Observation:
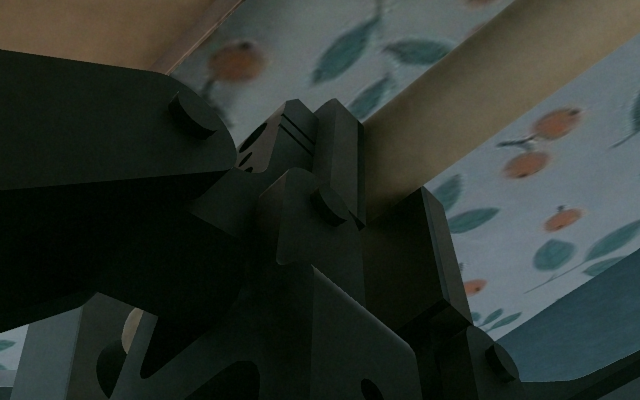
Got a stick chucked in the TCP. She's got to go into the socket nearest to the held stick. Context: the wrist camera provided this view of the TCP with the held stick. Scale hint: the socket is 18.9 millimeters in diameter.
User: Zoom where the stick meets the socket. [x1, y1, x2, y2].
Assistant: [0, 190, 210, 400]
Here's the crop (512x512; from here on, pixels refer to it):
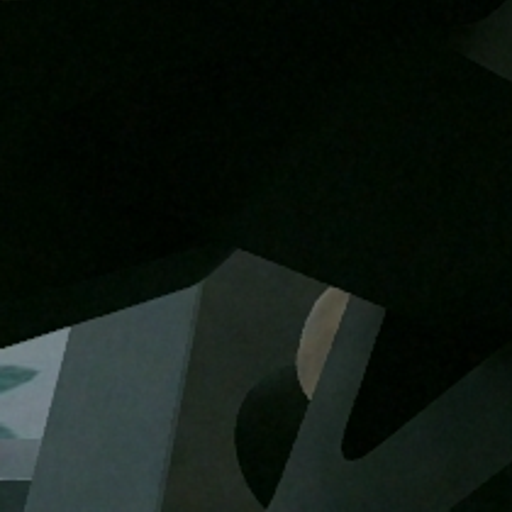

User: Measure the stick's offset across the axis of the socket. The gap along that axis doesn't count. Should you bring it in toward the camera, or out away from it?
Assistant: Out away from it

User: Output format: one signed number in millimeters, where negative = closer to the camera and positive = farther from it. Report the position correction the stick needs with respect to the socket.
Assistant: 3.3
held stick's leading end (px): (343, 373)
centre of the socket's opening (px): (320, 450)
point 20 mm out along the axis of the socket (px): (436, 361)
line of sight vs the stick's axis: 42°
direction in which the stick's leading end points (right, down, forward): [-0.70, 0.54, 0.47]
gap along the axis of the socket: 12.8 mm
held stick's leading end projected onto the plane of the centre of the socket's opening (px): (271, 430)
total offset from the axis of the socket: 5.6 mm
